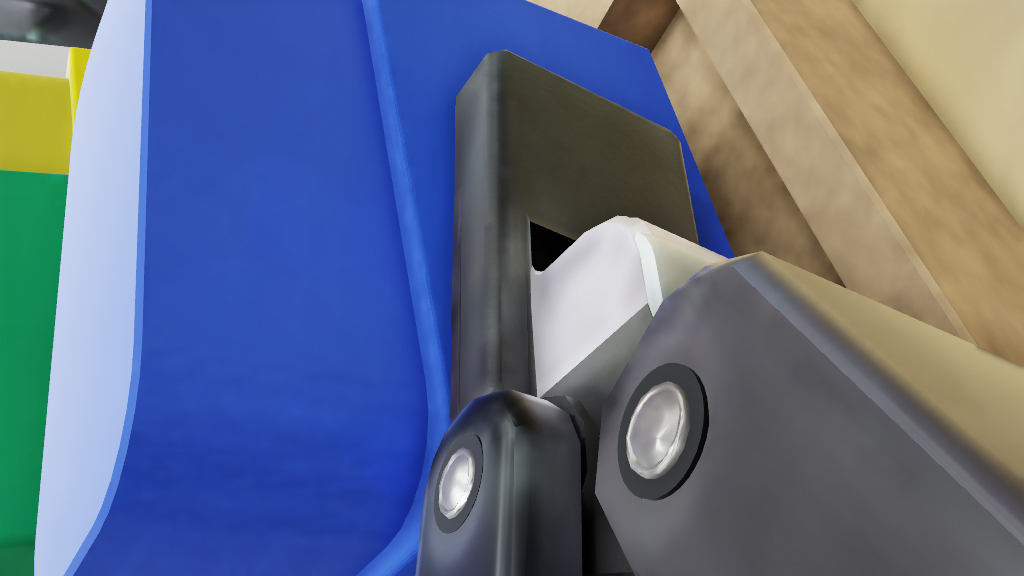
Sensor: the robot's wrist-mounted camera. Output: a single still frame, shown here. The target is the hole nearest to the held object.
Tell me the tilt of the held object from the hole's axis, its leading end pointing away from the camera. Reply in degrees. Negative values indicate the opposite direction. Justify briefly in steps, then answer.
If it were straight, the held object would be seen about 53° from end-on
It's seen about 51° from end-on
Its back end leans 53 - 51 = 2° towards the camera, so its leading end points away from the camera
Answer: 2
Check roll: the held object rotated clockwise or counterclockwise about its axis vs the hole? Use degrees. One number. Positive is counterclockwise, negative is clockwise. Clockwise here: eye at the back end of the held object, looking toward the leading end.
-1
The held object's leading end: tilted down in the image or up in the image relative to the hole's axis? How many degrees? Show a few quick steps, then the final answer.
Leading end at x=640, y=331
50 mm back along its center line: x=195, y=240
If it were straight, that would be at x=179, y=329
The difference has a component of 89.8 px up in the image
At about 11.5 px/mm, that's 89.8 / 11.5 = 7.8 mm
Its back end leans asin(7.8 / 50) = 9° that way, so its leading end points down in the image
Answer: Down, 9 degrees
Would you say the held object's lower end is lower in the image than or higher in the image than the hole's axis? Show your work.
Leading end at x=640, y=331, hole at x=673, y=232
Gap along the axis ≈ 6.3 mm
Pushed straight in, it lands at x=684, y=331
Its miss has a component of 98.6 px down in the image
Scale that way ≈ 8.58 px/mm
Offset = 98.6 / 8.58 = 11.5 mm
Answer: Lower
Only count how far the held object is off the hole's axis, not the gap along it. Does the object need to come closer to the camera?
No.
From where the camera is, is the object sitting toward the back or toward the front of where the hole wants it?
front
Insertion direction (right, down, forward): [0.87, 0.03, 0.49]
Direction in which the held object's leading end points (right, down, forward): [0.83, 0.18, 0.52]
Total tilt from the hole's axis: 9 degrees
